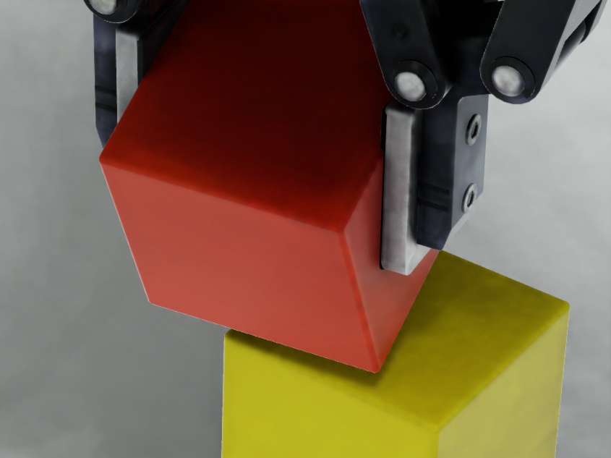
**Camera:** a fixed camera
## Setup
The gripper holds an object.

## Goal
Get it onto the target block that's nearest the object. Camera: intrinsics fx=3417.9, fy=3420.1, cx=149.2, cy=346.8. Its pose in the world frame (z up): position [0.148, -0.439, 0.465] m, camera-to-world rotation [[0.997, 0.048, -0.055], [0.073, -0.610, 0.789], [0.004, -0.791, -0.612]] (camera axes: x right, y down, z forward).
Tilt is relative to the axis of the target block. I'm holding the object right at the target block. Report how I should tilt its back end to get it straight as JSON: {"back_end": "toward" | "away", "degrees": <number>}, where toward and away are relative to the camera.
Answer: {"back_end": "away", "degrees": 21}
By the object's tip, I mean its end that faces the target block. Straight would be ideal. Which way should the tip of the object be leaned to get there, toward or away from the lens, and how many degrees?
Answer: Toward the lens, 21°
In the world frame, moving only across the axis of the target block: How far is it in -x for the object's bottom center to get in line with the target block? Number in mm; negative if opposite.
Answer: -17
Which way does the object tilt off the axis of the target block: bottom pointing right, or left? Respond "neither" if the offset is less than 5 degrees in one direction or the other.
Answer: right
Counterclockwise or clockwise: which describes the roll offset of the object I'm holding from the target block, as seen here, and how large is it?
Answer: Counterclockwise, 8°.
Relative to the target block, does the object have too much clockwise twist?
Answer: No.
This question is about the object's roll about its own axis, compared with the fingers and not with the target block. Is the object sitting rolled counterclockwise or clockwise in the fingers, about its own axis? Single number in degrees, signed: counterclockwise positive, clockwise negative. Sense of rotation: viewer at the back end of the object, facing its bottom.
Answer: 1
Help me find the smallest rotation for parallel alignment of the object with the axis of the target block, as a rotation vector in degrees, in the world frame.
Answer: [-20, 10, 0]
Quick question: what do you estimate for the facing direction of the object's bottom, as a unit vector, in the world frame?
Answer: [0.17, 0.35, -0.92]
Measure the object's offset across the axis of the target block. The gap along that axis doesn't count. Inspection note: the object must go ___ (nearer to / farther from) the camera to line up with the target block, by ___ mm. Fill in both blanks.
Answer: Nearer to, 5 mm
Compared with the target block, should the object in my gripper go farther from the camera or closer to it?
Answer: It should go closer to the camera.
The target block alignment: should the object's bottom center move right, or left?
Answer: right
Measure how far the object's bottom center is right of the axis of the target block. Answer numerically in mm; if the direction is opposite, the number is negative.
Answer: -17
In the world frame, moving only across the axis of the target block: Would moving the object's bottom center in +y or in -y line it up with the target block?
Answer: -y
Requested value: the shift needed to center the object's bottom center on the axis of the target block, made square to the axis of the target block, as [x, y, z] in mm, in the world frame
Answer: [17.0, -4.8, 0.0]
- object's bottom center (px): [314, 237]
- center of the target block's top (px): [398, 317]
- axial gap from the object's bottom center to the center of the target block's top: 15 mm
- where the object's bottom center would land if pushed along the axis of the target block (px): [311, 298]
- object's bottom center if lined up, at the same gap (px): [401, 256]
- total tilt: 23 degrees
